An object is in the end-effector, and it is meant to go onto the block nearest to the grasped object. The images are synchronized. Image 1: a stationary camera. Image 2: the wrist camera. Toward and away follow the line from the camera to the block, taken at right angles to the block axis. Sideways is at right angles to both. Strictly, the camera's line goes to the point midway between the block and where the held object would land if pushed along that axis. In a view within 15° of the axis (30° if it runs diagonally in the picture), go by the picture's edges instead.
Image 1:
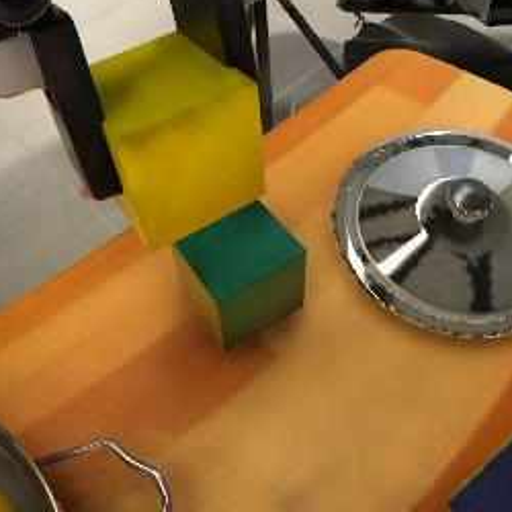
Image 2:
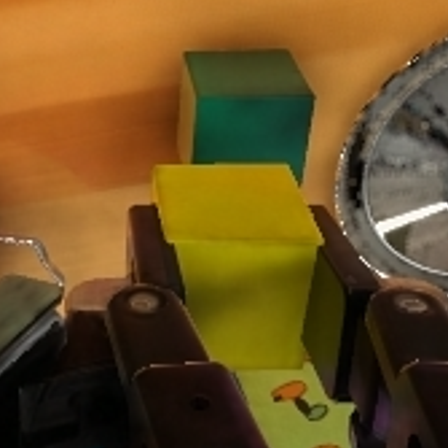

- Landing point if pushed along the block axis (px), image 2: x=196, y=153
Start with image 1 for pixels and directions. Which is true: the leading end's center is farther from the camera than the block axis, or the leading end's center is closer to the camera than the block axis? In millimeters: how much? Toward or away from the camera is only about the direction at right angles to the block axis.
6 mm closer
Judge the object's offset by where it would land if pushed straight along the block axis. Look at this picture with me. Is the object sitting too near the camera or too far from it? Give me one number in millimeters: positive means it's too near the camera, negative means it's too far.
+6 mm
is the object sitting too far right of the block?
no
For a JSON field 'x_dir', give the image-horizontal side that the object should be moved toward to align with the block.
right
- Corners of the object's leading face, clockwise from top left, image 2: x=152, y=163, x=289, y=161, x=272, y=282, x=147, y=283
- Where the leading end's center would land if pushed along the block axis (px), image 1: x=194, y=265
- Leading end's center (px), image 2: x=215, y=225
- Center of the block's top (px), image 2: x=250, y=150
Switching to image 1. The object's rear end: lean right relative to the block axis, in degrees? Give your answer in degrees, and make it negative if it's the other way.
-1
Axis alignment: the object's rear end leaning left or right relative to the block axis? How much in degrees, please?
1 degree left
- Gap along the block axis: 32 mm
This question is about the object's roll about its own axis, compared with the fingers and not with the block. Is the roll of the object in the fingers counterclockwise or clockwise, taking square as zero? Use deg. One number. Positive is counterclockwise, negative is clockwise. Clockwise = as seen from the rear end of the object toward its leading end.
1
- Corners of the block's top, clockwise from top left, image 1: x=164, y=231, x=249, y=188, x=309, y=250, x=217, y=304
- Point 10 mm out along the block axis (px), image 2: x=258, y=170
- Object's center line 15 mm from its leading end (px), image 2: x=226, y=266
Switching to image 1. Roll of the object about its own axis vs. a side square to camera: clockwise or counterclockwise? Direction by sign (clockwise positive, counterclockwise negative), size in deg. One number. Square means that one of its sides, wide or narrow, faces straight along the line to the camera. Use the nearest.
-19
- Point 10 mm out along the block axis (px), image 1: x=232, y=218
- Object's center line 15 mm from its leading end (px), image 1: x=166, y=133
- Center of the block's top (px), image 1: x=235, y=241
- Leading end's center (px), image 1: x=177, y=184
